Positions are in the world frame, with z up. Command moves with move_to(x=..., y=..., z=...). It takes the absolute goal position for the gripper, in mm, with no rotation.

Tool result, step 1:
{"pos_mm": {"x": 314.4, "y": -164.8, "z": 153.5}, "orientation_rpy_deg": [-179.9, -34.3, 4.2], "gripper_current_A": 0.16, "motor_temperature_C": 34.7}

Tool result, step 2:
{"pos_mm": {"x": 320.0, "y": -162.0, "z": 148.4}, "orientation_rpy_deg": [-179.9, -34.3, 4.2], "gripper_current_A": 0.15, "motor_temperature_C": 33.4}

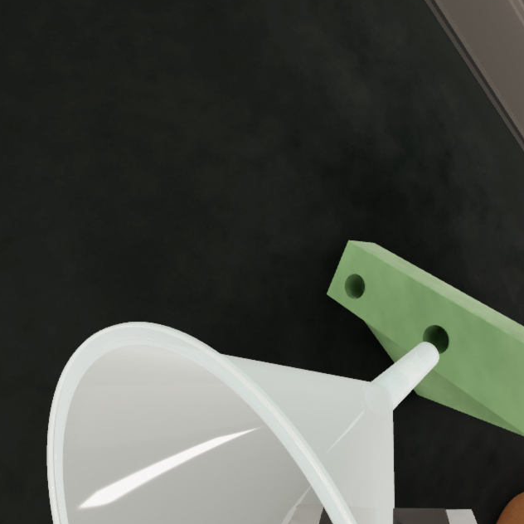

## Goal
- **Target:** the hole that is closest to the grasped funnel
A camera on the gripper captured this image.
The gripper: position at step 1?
{"x": 314.4, "y": -164.8, "z": 153.5}
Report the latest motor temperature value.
33.4 C
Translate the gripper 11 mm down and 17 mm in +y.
move_to(x=320.0, y=-145.0, z=137.4)
